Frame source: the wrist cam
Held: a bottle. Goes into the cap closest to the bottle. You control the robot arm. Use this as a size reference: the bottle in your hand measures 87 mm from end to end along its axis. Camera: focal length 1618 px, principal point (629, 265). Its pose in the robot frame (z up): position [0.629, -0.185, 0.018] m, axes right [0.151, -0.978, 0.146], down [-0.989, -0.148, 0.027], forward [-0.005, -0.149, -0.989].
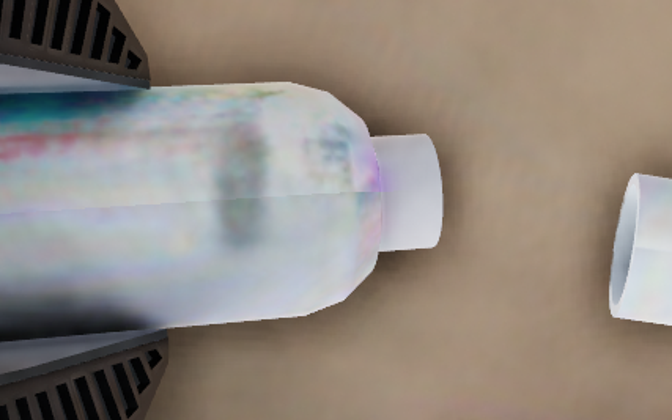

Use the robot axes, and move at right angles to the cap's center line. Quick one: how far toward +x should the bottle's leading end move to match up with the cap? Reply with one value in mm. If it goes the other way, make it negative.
-3
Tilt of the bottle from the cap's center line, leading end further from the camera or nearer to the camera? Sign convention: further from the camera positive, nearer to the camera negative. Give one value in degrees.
+13.2
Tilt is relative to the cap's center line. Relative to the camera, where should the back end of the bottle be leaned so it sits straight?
Away from the camera
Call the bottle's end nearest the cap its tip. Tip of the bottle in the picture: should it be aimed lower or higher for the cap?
lower
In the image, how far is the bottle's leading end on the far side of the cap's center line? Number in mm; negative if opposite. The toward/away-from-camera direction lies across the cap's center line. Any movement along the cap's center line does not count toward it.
+4
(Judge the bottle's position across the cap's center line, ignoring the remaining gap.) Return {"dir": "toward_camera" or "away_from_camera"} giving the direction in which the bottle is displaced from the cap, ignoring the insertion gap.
{"dir": "away_from_camera"}
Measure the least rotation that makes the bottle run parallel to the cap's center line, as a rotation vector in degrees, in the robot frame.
[-13, 0, -13]
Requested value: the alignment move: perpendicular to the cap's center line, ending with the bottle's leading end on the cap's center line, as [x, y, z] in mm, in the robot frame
[-3.3, 0.0, 4.3]
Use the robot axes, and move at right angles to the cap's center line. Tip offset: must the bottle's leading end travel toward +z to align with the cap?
yes
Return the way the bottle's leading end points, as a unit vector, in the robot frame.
[0.22, -0.95, -0.22]
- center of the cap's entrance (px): (624, 245)
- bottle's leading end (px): (427, 190)
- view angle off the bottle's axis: 75.9°
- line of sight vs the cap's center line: 81.7°
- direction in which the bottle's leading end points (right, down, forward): [0.93, -0.08, 0.36]
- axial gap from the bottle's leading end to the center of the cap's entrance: 27 mm
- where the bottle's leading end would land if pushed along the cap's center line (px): (623, 221)
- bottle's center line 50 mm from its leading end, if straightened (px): (49, 132)
